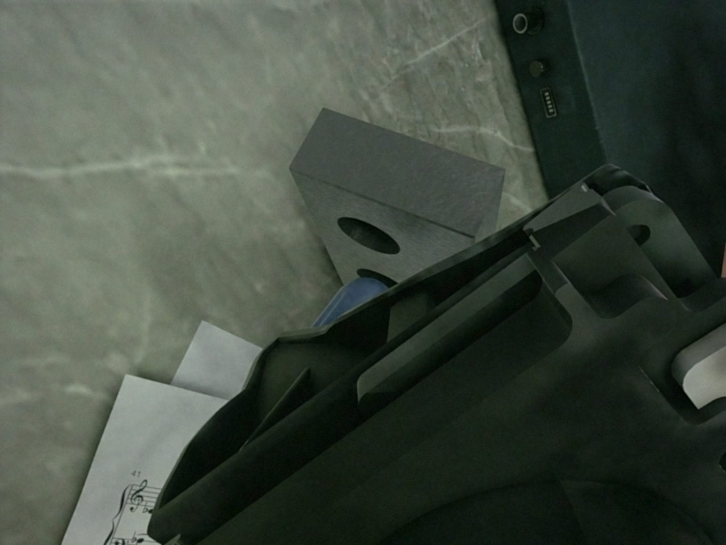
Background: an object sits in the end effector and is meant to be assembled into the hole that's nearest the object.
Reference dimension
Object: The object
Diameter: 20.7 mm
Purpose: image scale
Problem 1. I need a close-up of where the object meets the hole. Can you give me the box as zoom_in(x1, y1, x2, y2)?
zoom_in(290, 160, 520, 390)
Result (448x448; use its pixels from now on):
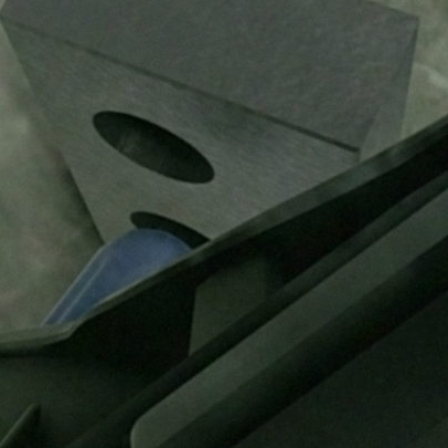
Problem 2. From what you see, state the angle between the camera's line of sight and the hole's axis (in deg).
71
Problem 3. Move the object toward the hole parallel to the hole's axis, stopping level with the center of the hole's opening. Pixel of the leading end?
(214, 178)
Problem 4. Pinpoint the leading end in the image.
(178, 250)
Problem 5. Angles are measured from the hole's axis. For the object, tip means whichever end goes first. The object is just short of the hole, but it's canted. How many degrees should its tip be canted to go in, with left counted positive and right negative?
+10°
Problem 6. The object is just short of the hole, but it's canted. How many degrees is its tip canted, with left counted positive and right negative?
-10°
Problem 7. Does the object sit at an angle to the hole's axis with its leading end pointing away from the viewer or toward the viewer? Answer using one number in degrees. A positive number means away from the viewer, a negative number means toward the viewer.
2
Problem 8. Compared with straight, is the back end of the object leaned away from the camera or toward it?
Toward the camera
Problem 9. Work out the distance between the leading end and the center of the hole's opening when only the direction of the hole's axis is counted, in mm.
13.8
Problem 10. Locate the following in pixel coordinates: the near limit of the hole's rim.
(161, 126)
